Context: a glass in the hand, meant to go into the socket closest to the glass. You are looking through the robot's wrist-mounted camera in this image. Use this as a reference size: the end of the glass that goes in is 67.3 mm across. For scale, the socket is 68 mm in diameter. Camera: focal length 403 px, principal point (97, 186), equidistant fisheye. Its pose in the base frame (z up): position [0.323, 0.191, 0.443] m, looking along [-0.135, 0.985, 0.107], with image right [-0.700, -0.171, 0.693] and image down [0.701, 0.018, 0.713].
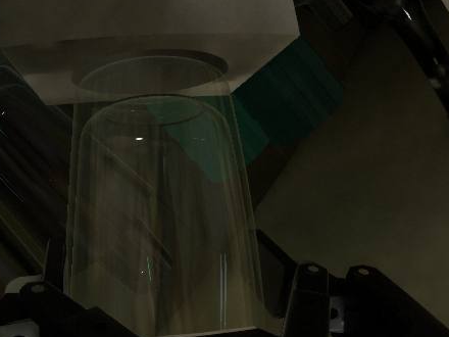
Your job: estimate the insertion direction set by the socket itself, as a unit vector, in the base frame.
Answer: [-0.66, 0.00, -0.75]
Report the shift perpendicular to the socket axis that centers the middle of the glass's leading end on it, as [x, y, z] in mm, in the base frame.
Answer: [-1.1, 4.7, 1.0]
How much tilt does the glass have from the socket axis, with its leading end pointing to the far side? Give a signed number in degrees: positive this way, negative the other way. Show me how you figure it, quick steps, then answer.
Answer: If it were straight, the glass would be seen about 76° from end-on
It's seen about 69° from end-on
Its back end leans 76 - 69 = 7° to the near side, so its leading end points to the far side
Answer: 7
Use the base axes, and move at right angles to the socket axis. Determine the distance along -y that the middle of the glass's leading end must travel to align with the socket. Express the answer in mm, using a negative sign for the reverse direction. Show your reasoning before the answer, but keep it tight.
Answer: Move right ≈ -0.1 mm, along [-0.72, -0.32, 0.62]
Move to the far side ≈ 4.9 mm, along [-0.24, 0.95, 0.21]
y: -0.1 × -0.32 + 4.9 × 0.95 = 4.7 mm
Answer: -4.7
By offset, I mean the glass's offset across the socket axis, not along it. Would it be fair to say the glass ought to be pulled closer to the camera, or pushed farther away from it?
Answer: pushed
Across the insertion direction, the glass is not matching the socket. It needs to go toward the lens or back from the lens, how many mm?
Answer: Back from the lens, 4.9 mm.
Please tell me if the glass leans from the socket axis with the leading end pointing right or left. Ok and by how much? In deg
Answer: 0°
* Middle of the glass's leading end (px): (150, 84)
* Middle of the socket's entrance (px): (149, 75)
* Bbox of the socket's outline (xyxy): [71, 48, 228, 94]
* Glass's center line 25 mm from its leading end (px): (155, 142)
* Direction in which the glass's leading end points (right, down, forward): [-0.04, -0.99, 0.12]
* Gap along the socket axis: 5.3 mm
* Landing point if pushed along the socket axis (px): (149, 72)
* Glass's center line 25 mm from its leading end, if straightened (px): (155, 143)
